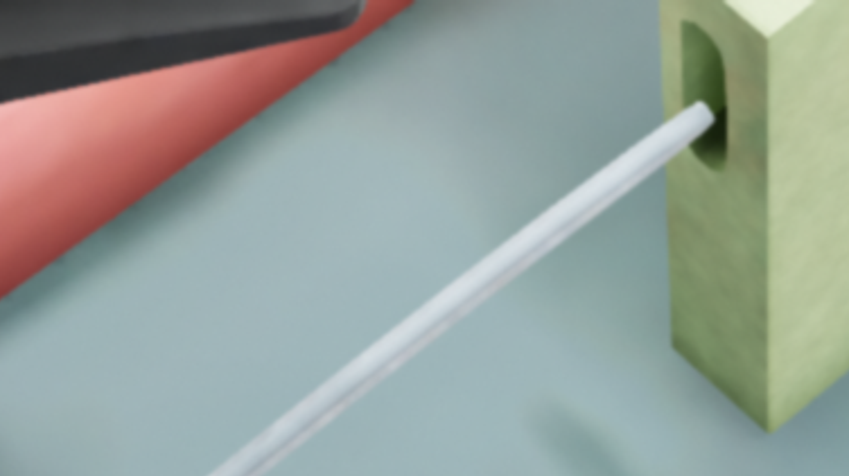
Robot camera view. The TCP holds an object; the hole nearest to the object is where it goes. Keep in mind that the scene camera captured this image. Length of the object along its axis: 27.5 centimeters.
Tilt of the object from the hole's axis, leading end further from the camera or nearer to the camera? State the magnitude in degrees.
1 degree further
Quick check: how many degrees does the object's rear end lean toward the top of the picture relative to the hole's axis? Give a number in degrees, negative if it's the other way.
0
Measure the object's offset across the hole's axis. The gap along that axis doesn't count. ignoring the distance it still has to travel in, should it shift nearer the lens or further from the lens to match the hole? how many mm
further from the lens, 3.1 mm
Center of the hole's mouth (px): (704,99)
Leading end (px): (705,113)
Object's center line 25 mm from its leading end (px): (525,252)
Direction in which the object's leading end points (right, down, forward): [0.73, -0.59, 0.35]
